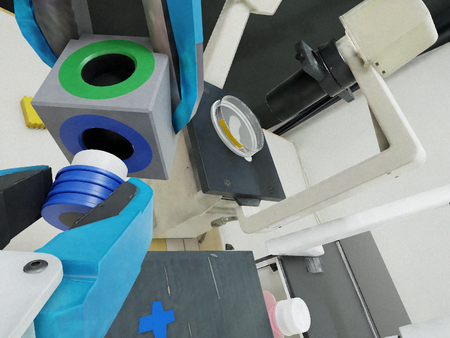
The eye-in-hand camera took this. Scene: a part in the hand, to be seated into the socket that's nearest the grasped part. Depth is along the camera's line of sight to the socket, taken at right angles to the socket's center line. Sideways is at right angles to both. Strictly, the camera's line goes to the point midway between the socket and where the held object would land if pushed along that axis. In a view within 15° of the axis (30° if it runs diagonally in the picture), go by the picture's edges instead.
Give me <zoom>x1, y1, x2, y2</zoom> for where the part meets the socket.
<zoom>20, 110, 170, 260</zoom>
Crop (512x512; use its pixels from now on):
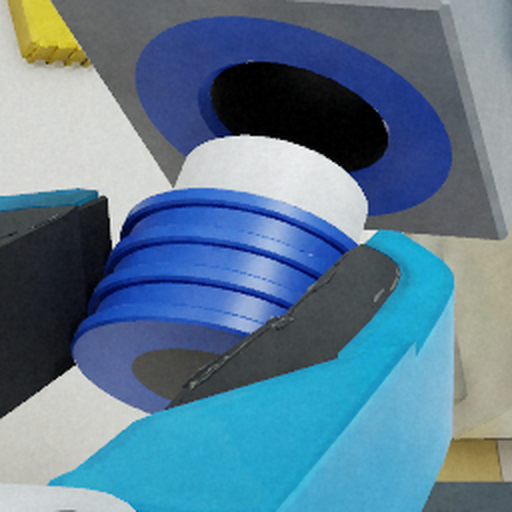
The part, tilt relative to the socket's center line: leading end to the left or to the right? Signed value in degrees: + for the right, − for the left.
-2
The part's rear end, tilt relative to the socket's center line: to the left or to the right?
Right
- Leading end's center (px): (278, 187)
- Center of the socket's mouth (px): (297, 127)
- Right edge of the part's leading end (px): (366, 215)
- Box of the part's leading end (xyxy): [186, 132, 368, 236]
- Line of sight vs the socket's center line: 56 degrees
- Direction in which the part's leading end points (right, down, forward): [0.06, -0.81, 0.58]
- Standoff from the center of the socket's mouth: 14 mm
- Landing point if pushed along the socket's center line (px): (301, 128)
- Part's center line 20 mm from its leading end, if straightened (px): (242, 282)
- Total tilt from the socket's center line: 2 degrees
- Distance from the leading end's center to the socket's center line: 1 mm
